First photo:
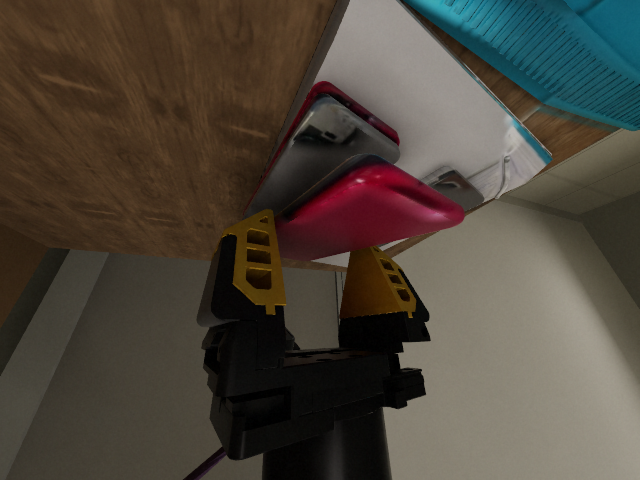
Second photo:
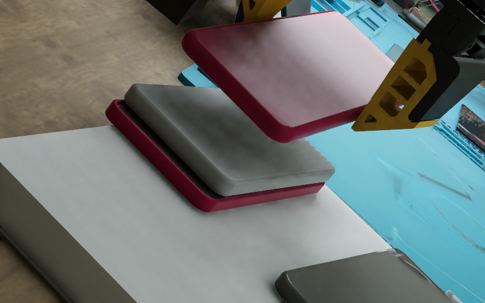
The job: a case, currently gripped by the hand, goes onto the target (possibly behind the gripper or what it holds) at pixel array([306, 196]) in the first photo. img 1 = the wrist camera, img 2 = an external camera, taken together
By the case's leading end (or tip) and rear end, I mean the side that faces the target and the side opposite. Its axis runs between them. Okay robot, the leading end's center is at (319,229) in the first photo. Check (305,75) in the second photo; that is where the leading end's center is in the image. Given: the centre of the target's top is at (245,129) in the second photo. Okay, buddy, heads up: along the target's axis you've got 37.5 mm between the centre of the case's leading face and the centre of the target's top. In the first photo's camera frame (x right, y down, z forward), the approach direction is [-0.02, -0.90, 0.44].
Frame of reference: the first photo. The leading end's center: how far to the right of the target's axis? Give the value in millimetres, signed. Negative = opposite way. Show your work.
Leading end at (319,229), target at (306,196)
Gap along the axis ≈ 37.5 mm
Pushed straight on, it lands at (318,186)
Its miss has a component of 11.9 px right
Scale that way ≈ 1.26 px/mm
Offset = 11.9 / 1.26 = 9.4 mm
So: +9.4
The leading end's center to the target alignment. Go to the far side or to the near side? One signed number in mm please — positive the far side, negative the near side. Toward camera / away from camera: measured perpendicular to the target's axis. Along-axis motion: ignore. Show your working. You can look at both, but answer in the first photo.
The first photo: leading end at (319,229), target at (306,196)
The second photo: leading end at (305,75), target at (245,129)
Let g be the gap along the axis, d the offset away from the first photo's camera, and s the offset to the right in the first photo
s ≈ 9.5 mm
In the first photo it looks 21.9 mm out along the axis: 0.79 g + 0.61 d - 0.02 s = 21.9
In the second photo it looks 40.0 mm out along the axis: 0.96 g - 0.27 d + 0.07 s = 40.0
Solving: g = 37.5 mm, d = -12.4 mm
So: +12.4
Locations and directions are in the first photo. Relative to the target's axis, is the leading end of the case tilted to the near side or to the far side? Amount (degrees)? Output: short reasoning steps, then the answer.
If it were straight, the case would be seen about 61° from end-on
It's seen about 71° from end-on
Its rear end leans 71 - 61 = 10° to the far side, so its leading end points to the near side
So: 10° to the near side
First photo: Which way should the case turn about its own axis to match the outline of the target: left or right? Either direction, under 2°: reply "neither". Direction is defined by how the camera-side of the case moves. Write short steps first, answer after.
Across its leading end, its midline runs from (272,216) to (356,239)
Matched to the target, that would run from (272,216) to (356,239)
So it's rolled about 0°
So: neither
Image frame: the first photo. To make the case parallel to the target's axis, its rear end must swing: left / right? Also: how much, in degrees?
5° right
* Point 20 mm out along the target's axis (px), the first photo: (306,217)
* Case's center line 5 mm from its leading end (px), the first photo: (319,236)
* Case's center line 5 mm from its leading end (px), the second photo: (311,68)
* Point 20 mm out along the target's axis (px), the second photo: (270,99)
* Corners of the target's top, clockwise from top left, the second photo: (130,80), (255,88), (340,170), (231,184)
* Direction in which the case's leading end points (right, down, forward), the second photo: [-0.53, 0.70, 0.47]
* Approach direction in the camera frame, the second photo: [-0.61, 0.73, 0.30]
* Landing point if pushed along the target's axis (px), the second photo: (259,131)
